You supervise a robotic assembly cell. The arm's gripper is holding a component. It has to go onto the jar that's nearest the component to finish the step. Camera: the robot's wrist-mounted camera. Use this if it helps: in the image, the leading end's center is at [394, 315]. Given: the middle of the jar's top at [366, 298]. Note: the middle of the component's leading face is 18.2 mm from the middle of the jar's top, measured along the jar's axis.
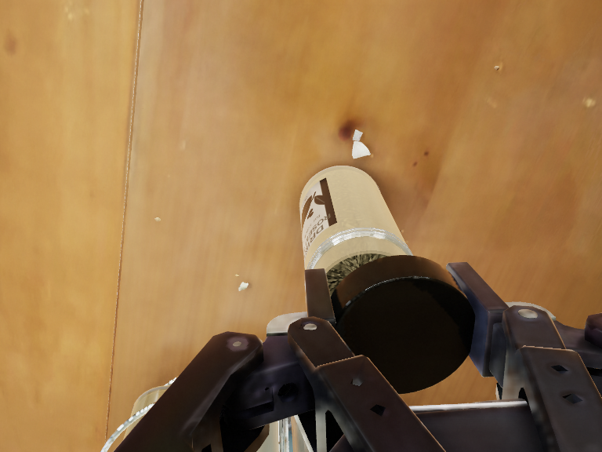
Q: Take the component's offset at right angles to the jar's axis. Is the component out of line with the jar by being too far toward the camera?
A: Yes
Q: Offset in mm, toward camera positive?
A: 3.8 mm
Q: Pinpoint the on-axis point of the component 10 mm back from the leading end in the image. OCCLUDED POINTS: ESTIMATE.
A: [401, 335]
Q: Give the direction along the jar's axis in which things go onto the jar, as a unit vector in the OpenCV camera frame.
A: [-0.04, -0.43, 0.90]
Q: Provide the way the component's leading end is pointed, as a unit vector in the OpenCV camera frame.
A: [-0.06, -0.44, 0.89]
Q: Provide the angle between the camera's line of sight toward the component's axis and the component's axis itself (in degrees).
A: 39
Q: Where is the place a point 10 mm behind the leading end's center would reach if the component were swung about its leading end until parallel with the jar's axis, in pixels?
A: [401, 334]
